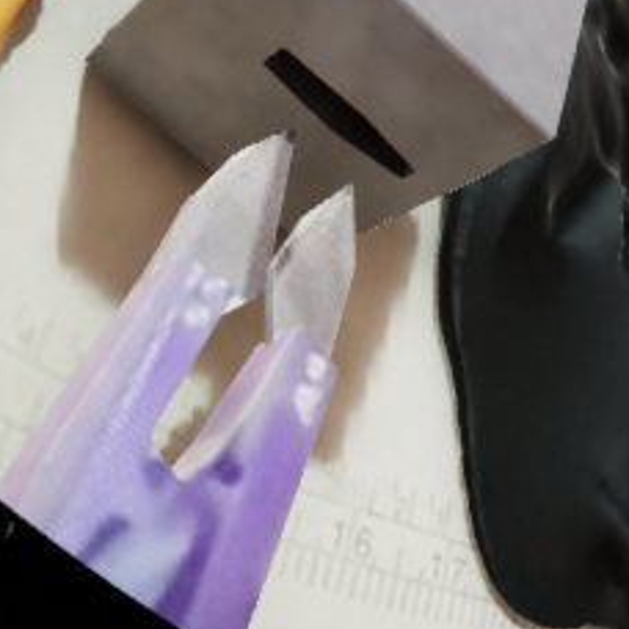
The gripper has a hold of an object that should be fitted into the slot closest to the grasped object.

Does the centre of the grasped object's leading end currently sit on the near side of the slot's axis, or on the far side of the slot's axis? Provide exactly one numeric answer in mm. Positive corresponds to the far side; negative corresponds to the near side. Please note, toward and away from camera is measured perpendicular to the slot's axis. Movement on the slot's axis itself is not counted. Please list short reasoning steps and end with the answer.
Leading end at (321, 157), slot at (341, 118)
Gap along the axis ≈ 9.0 mm
Pushed straight in, it lands at (341, 117)
Its miss has a component of 1.3 px to the near side
Scale that way ≈ 4.11 px/mm
Offset = 1.3 / 4.11 = 0.3 mm
Answer: -0.3
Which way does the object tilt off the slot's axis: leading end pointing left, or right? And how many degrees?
0°
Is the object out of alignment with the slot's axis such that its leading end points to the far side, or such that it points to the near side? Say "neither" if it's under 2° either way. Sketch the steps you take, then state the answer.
If it were straight, the object would be seen about 52° from end-on
It's seen about 36° from end-on
Its tail end leans 52 - 36 = 16° to the near side, so its leading end points to the far side
Answer: far side
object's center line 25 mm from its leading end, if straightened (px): (256, 285)
